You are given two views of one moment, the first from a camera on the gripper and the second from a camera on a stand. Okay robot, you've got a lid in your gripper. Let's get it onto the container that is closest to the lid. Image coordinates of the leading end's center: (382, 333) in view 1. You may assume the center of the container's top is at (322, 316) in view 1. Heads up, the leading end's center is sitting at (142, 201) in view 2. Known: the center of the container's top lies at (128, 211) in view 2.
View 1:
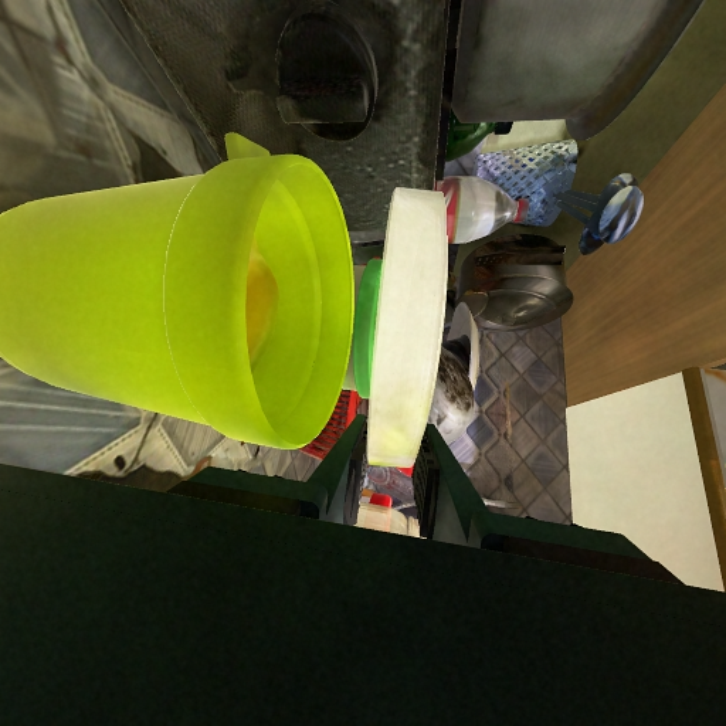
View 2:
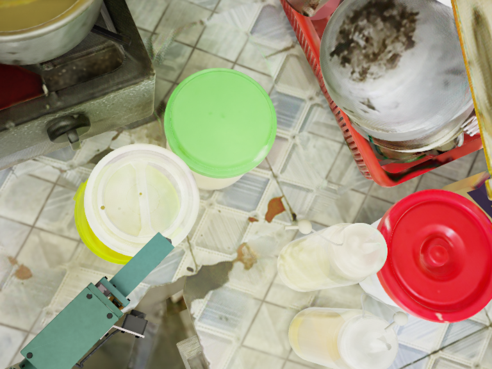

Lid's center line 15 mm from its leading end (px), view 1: (411, 336)
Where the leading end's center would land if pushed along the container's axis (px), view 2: (142, 204)
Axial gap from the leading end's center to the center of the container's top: 26.5 mm
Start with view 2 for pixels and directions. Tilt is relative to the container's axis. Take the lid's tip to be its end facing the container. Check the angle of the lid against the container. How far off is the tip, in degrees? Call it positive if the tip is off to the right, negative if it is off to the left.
-5°
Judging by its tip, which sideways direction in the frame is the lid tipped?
Left
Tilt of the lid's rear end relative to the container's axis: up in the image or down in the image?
Up
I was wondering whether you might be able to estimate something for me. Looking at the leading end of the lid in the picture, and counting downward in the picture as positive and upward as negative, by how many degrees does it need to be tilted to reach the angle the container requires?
-4°
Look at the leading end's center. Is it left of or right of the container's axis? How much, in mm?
16.0 mm right
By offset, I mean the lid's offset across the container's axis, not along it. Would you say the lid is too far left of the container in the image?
No
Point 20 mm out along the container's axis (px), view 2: (127, 209)
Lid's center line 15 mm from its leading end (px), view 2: (143, 198)
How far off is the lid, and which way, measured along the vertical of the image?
8.5 mm toward the top
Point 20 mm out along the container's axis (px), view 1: (364, 318)
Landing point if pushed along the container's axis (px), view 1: (333, 330)
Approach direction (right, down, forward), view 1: [-0.98, -0.09, 0.20]
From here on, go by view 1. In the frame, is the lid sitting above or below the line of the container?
Below
